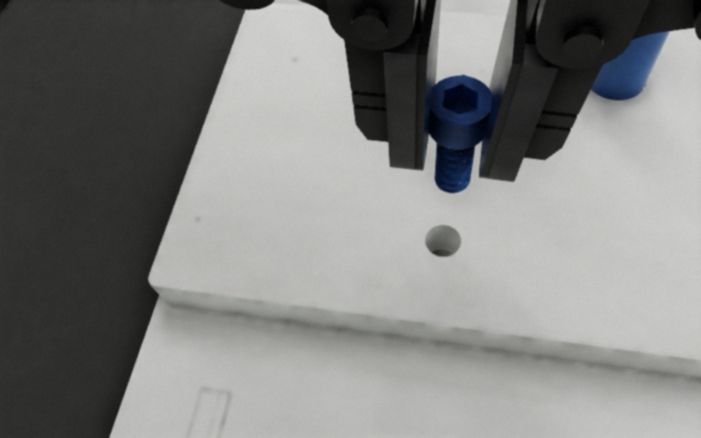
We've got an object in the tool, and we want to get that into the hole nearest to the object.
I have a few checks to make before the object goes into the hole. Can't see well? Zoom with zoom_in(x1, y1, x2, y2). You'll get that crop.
zoom_in(330, 70, 580, 320)
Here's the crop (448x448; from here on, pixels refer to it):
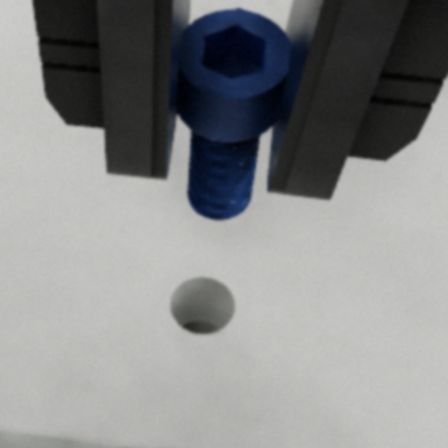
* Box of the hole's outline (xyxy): [170, 277, 234, 333]
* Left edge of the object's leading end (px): (187, 194)

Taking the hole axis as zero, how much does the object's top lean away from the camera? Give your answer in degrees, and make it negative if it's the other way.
1
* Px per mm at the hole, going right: 7.1

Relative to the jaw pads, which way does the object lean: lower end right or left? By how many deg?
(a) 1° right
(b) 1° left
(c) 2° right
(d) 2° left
c

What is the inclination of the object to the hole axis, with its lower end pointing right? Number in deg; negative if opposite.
-1
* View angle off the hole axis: 27°
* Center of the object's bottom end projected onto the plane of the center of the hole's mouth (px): (213, 271)
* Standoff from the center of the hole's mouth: 20.2 mm
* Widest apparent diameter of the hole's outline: 63 px
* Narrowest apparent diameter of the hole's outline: 56 px
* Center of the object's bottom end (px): (219, 196)
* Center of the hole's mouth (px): (202, 304)

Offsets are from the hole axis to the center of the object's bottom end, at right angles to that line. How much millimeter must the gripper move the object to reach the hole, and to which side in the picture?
1.2 mm to the left

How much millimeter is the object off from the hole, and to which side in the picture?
1.2 mm to the right

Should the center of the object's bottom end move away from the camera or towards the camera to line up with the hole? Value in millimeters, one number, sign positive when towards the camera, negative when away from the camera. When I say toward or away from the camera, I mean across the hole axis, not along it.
5.6
